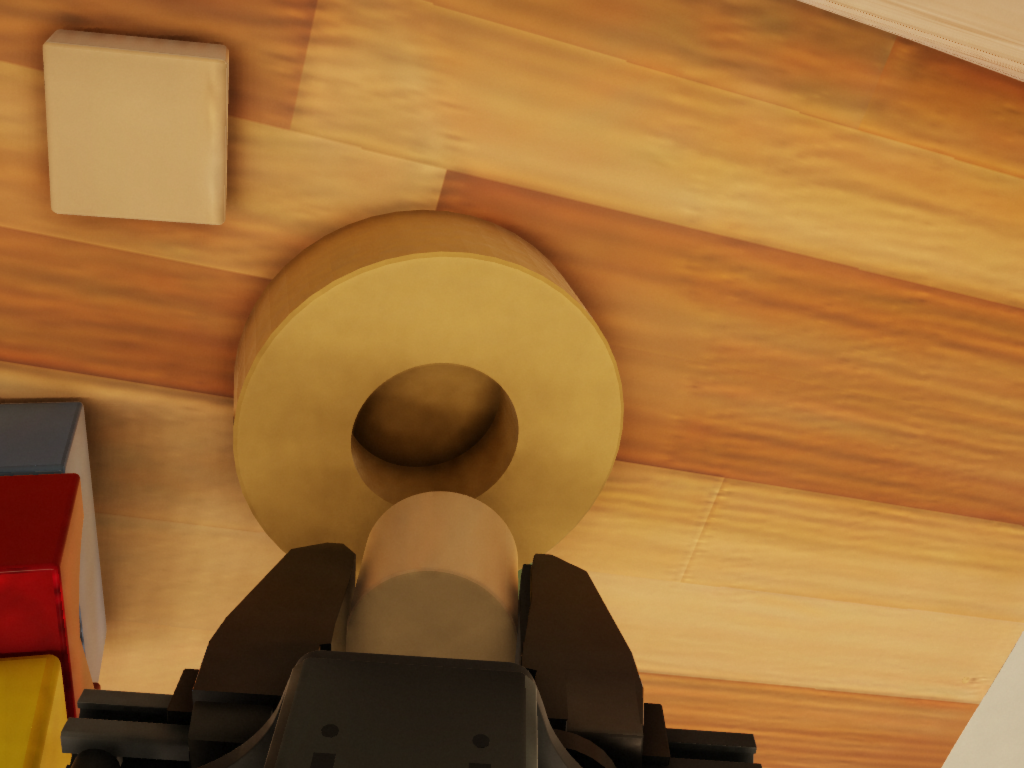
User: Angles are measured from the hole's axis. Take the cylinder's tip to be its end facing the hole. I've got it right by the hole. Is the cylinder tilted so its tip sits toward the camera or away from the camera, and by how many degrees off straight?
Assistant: Tip away from the camera, 9°
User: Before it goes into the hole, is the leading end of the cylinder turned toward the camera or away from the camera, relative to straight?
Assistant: away
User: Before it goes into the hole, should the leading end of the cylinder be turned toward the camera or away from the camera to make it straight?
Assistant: toward
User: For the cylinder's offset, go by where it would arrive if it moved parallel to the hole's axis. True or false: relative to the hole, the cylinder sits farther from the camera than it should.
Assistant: True
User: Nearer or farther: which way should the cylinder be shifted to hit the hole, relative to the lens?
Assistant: Nearer
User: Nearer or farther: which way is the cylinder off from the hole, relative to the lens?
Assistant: Farther
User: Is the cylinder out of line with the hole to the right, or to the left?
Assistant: left
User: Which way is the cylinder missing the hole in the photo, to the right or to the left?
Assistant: It's missing it to the left.
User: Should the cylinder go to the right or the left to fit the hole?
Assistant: It should go to the right.
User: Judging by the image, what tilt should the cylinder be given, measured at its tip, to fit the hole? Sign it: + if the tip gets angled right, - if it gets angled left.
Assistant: -11°
